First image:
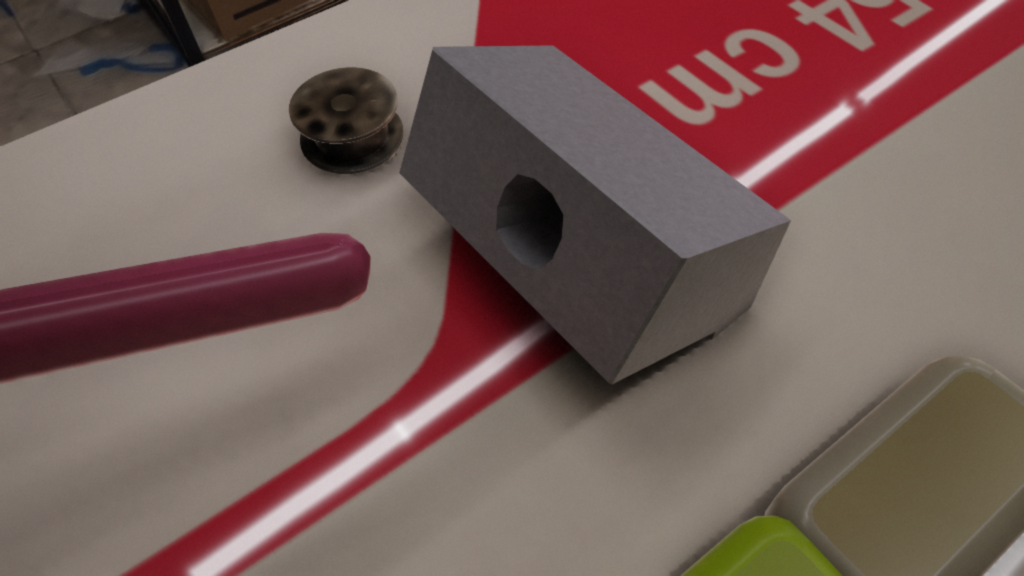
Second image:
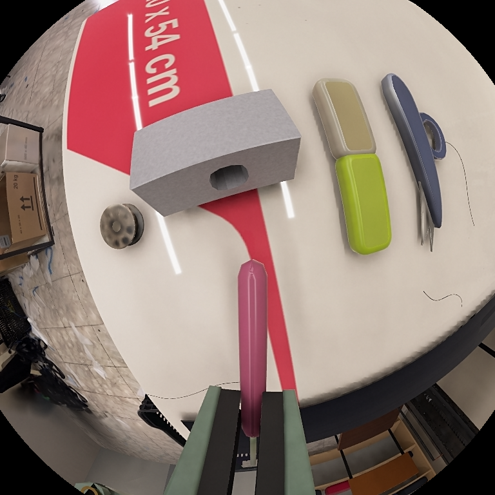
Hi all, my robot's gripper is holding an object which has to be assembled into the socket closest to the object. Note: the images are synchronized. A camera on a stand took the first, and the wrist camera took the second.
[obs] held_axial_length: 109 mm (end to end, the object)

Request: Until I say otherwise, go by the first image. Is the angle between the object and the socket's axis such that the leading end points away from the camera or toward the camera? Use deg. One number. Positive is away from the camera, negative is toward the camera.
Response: -19
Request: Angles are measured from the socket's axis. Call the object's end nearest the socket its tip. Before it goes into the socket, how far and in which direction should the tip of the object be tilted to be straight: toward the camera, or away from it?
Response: 19° away from the camera
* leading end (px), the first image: (370, 263)
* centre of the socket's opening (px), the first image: (528, 222)
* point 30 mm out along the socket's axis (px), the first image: (386, 256)
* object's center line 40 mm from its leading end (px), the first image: (52, 326)
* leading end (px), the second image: (252, 259)
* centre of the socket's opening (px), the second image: (229, 178)
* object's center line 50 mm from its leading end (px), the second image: (253, 387)
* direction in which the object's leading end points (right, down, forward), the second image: [-0.01, -1.00, 0.04]
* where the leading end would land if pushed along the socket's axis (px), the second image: (230, 178)
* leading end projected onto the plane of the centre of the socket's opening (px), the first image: (529, 224)
